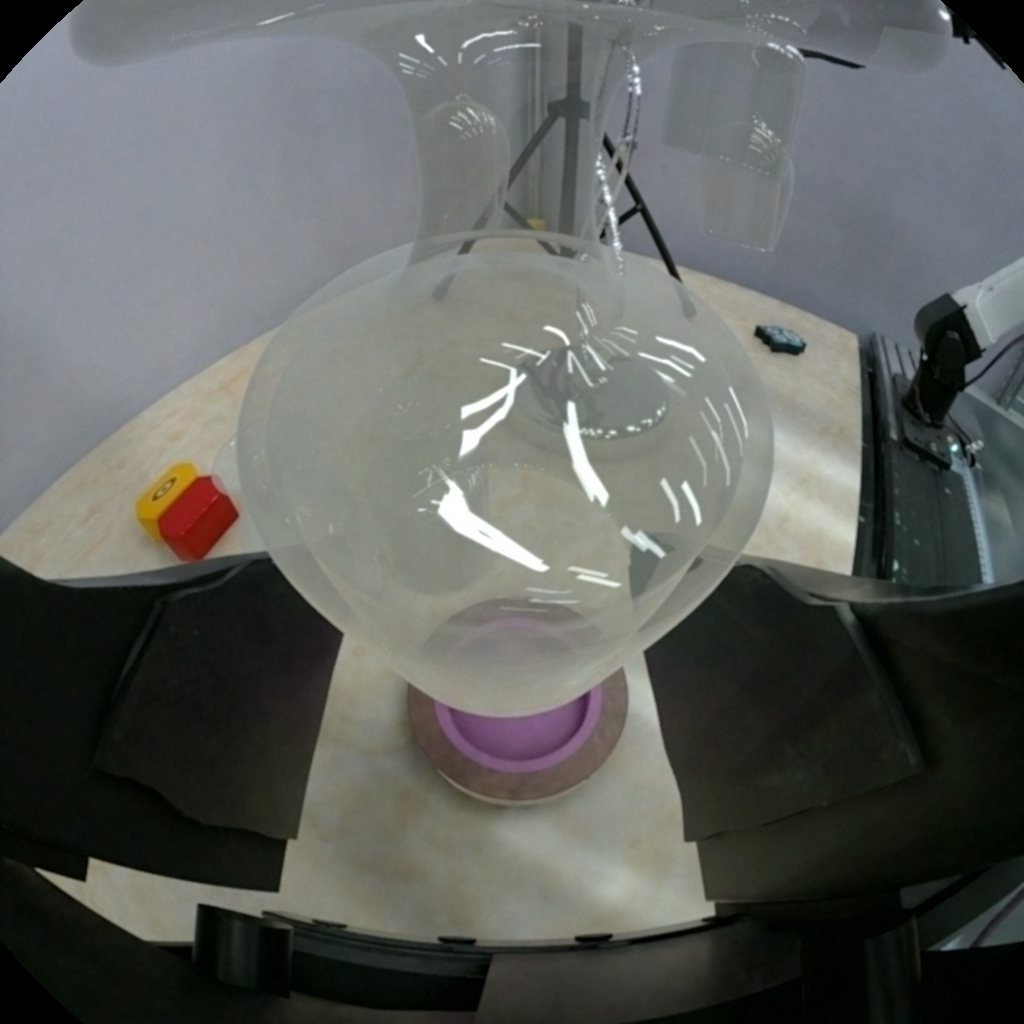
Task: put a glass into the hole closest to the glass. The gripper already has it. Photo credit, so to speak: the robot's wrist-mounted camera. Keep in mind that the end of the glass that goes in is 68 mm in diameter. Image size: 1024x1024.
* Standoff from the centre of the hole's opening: 115.4 mm
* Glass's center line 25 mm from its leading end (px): (505, 531)
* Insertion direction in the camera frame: [0.00, 0.67, 0.75]
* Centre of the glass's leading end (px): (504, 577)
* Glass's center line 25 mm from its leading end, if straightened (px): (503, 508)
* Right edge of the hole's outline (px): (590, 689)
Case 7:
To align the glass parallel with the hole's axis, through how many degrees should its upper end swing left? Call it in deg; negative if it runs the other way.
1
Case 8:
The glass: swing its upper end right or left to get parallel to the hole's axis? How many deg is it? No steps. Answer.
1° left
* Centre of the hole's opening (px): (518, 690)
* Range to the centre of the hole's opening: 22.2 cm
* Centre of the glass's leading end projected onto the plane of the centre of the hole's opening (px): (508, 713)
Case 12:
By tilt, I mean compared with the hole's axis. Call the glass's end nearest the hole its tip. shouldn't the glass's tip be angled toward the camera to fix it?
yes
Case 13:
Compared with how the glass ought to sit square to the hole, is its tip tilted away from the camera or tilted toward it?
Away from the camera
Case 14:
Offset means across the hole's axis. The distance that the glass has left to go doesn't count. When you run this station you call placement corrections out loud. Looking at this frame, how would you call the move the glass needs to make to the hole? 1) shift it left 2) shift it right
2
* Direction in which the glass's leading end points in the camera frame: [-0.02, 0.49, 0.87]
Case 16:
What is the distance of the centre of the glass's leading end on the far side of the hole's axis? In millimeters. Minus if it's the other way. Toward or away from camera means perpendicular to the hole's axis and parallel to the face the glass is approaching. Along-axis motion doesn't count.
-11.6
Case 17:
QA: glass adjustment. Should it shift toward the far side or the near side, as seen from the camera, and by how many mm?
Far side, 11.6 mm
